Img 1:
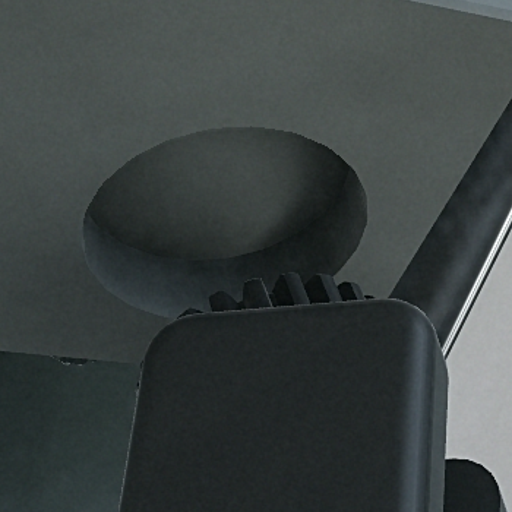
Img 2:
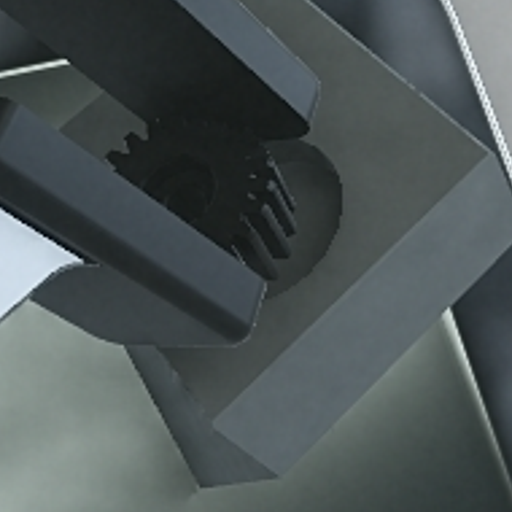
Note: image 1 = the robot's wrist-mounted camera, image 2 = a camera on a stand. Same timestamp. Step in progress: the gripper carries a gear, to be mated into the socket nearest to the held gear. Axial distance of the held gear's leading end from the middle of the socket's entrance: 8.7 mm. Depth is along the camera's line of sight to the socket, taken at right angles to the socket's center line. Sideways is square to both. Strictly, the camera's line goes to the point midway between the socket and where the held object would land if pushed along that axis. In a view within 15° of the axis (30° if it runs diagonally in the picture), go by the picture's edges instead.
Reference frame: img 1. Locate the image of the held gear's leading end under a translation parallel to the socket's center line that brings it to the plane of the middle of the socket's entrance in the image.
(248, 281)
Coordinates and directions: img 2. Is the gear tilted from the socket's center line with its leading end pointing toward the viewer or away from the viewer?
away
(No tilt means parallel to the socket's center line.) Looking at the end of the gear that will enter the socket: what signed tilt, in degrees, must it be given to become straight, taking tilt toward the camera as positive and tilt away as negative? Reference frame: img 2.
6°
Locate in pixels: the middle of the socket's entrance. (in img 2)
(255, 216)
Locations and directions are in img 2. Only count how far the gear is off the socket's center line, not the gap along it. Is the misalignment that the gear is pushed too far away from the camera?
No
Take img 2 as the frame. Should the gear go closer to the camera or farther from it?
Farther
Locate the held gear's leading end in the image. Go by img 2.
(207, 237)
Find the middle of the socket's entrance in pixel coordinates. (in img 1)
(226, 230)
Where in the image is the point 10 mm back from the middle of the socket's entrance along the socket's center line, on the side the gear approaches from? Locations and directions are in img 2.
(223, 179)
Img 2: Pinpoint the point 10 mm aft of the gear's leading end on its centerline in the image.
(181, 199)
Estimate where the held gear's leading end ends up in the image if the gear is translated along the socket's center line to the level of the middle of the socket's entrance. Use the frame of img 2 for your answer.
(236, 268)
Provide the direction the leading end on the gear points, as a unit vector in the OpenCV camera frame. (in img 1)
[-0.31, -0.75, 0.58]
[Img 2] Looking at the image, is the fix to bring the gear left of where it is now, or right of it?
The fix is to bring it right.
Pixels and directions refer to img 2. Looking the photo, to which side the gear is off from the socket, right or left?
Left
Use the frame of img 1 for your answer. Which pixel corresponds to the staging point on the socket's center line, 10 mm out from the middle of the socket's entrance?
(243, 324)
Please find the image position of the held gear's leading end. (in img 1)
(263, 360)
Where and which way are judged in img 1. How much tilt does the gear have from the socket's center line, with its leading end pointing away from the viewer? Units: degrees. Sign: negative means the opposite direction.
2
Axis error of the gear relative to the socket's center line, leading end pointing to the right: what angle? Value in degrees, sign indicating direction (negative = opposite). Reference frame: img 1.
-7
